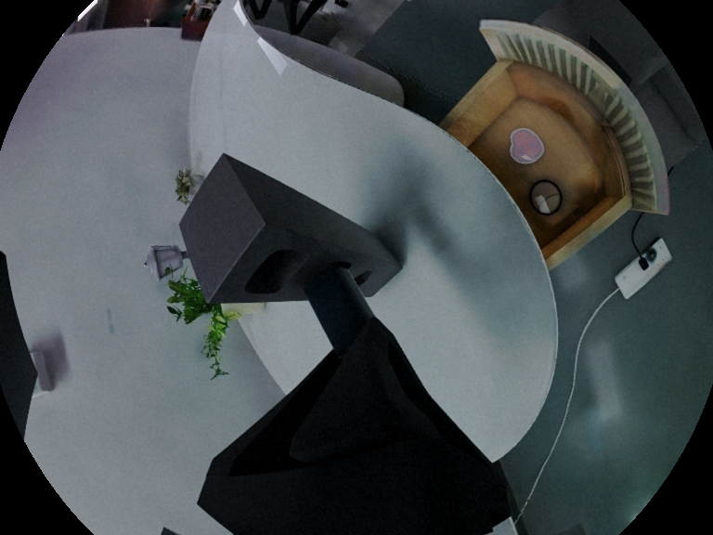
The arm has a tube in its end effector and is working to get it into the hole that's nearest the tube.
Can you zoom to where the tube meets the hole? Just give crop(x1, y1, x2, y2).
crop(230, 220, 390, 380)
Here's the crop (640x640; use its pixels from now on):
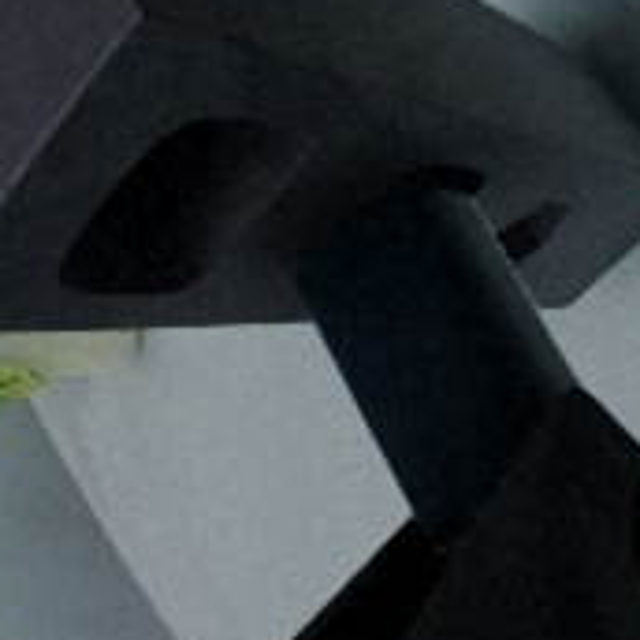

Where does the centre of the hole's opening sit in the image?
(392, 232)

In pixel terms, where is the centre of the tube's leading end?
(379, 238)

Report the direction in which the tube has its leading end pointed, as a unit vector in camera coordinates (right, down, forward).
[-0.48, -0.81, 0.33]

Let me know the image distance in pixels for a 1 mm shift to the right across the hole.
7.7

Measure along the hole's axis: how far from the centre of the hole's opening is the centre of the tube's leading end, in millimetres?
3.2 mm

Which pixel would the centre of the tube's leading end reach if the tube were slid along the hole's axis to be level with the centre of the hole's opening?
(365, 218)

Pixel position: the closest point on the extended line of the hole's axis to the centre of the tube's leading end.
(406, 251)

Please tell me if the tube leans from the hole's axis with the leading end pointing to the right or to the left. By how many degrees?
Right, 8°

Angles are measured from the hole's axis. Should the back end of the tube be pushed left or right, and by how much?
Right, 8°

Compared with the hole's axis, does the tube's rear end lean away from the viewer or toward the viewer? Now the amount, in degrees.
Away, 1°

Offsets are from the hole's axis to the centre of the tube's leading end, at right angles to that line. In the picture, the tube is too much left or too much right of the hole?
Too much left

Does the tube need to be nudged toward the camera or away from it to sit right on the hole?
Away from it
